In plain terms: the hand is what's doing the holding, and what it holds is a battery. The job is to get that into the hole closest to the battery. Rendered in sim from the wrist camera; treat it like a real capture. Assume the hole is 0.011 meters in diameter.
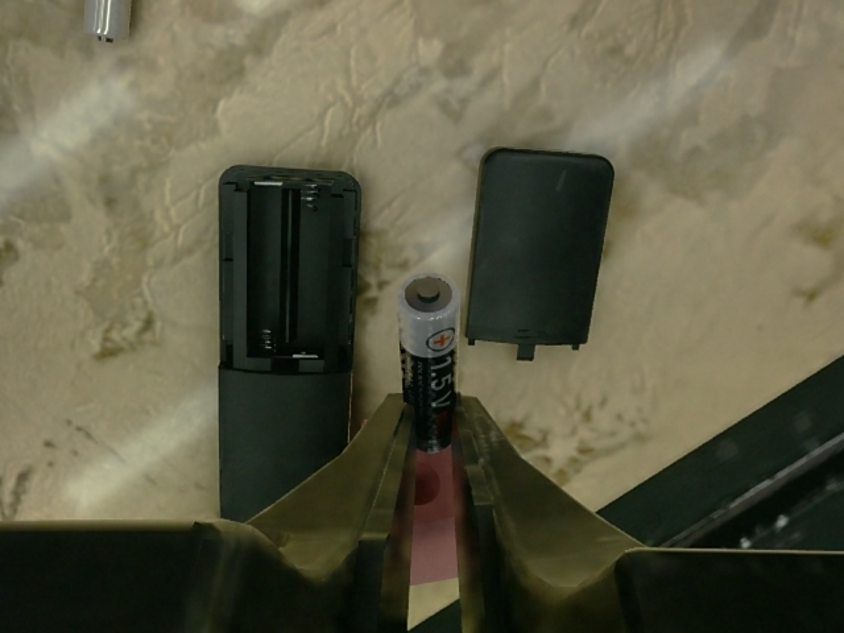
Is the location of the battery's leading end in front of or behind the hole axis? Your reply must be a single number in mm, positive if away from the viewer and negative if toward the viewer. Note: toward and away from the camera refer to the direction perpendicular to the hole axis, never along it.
-0.3
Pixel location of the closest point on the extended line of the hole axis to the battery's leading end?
(430, 430)
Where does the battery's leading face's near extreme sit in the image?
(424, 453)
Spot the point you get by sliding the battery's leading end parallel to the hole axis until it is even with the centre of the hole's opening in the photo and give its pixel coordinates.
(416, 484)
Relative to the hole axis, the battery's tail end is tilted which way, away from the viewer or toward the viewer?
Toward
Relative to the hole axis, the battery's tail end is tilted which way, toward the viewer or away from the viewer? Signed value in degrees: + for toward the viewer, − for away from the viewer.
+3
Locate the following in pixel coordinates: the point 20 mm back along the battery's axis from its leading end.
(429, 376)
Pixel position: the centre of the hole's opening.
(416, 482)
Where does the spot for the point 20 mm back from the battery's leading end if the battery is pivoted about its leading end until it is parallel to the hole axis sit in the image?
(445, 375)
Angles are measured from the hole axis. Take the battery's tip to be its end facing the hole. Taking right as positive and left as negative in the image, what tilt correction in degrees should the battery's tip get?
-8°
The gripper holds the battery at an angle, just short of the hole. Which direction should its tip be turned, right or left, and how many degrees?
Left, 8 degrees
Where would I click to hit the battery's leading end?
(430, 431)
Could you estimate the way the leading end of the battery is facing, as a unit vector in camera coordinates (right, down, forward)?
[0.02, 0.63, 0.78]
